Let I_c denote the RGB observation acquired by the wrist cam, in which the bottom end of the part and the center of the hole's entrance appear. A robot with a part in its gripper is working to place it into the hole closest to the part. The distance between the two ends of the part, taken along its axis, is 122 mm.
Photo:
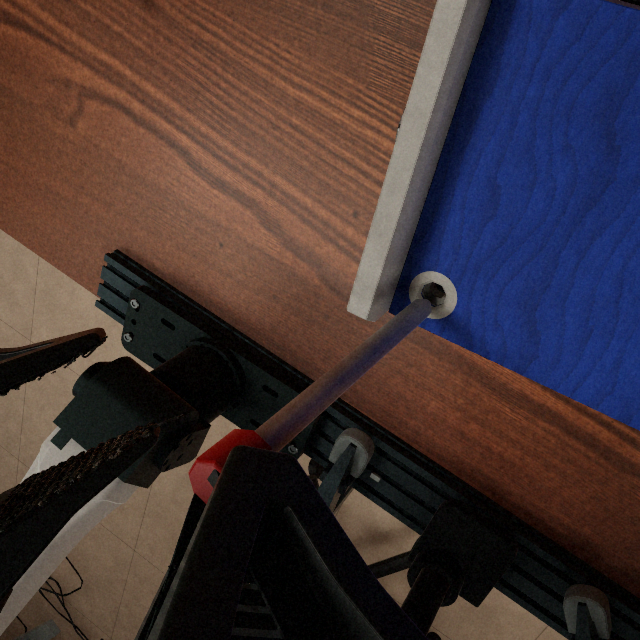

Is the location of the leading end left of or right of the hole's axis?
left
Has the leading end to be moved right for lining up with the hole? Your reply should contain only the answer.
yes
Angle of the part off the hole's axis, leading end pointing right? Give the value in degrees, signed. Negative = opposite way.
2
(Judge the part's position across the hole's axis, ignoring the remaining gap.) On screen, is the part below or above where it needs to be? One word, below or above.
below
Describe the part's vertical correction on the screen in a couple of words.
Move it up
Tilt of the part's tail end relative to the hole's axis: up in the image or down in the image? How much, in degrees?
1 degree up
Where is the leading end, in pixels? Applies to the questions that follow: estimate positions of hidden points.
(426, 303)
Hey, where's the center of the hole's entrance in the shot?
(432, 295)
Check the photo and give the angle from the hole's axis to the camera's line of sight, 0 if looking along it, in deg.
28
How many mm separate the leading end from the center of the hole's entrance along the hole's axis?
2.8 mm
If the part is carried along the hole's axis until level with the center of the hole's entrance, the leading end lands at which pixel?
(429, 301)
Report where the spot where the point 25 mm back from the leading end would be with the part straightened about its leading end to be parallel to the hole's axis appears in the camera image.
(400, 329)
